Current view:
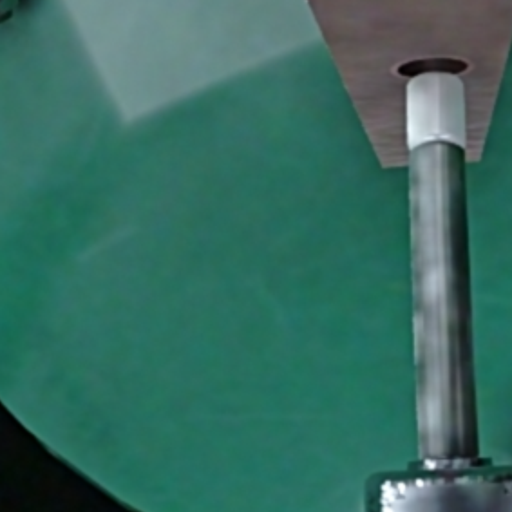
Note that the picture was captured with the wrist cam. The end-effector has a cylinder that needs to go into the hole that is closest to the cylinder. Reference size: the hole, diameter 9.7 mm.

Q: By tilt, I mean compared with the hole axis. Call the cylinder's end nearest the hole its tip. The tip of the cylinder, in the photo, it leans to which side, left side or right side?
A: right

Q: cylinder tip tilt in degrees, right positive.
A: 2

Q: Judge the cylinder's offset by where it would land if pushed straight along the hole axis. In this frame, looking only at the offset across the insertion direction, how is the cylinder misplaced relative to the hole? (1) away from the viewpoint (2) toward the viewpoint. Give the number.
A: 2

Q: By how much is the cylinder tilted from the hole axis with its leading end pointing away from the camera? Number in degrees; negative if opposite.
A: 12

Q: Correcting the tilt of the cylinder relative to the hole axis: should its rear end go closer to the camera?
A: No
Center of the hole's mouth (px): [432, 68]
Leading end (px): [435, 81]
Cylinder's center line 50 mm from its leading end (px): [450, 467]
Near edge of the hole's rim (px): [432, 58]
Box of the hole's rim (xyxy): [397, 58, 468, 78]
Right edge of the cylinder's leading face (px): [463, 80]
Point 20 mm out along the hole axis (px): [440, 212]
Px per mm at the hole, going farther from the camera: 2.0
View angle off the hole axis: 74 degrees
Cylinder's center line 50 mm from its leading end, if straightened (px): [460, 459]
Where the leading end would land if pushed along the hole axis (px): [434, 61]
